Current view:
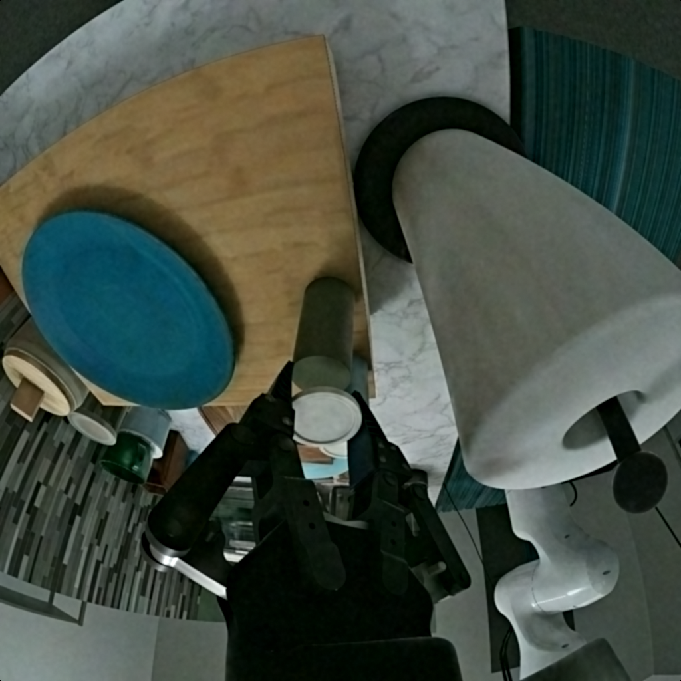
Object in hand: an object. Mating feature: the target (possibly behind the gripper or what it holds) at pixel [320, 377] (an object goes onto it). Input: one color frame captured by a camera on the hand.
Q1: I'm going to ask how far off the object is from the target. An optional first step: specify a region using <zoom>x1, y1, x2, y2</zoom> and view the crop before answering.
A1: <zoom>260, 300, 410, 450</zoom>
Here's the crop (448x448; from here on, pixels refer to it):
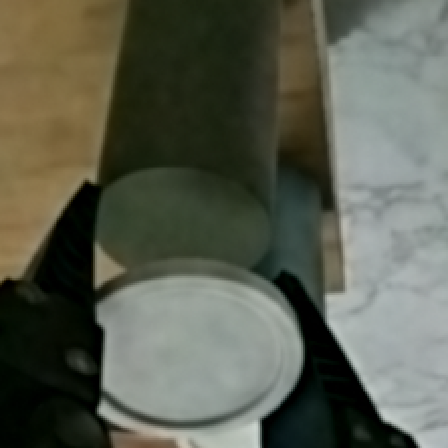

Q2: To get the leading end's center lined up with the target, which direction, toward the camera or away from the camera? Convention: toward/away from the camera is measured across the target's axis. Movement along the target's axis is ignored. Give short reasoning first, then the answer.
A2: Leading end at (185, 344), target at (180, 230)
Gap along the axis ≈ 32.5 mm
Pushed straight on, it lands at (195, 211)
Its miss has a component of 20.1 px toward the camera
Scale that way ≈ 3.14 px/mm
Offset = 20.1 / 3.14 = 6.4 mm
Answer: Away

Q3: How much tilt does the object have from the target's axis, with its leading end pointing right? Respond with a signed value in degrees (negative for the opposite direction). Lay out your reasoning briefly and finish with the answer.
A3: Leading end at (185, 344)
10 mm back along its center line: (186, 383)
If it were straight, that would be at (181, 391)
The difference has a component of 4.1 px right
At about 5.67 px/mm, that's 4.1 / 5.67 = 0.7 mm
Its back end leans asin(0.7 / 10) = 4° that way, so its leading end points left
Answer: -4

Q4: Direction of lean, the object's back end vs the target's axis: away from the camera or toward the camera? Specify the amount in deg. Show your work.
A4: Leading end at (185, 344)
10 mm back along its center line: (186, 383)
If it were straight, that would be at (181, 391)
The difference has a component of 6.6 px toward the camera
At about 2.88 px/mm, that's 6.6 / 2.88 = 2.3 mm
Its back end leans asin(2.3 / 10) = 13° that way, so its leading end points away from the camera
Answer: Toward, 13°
